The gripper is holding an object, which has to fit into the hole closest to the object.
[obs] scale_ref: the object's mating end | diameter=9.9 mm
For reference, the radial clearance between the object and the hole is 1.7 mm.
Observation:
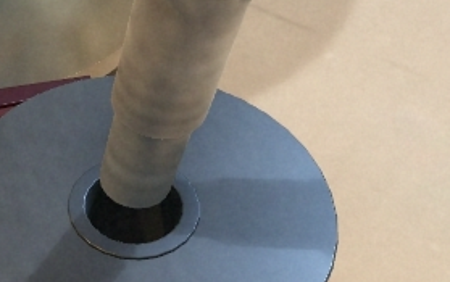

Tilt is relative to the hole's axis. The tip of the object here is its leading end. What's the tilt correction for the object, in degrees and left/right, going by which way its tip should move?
7° right
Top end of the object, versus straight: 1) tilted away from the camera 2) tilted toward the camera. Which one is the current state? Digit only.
2
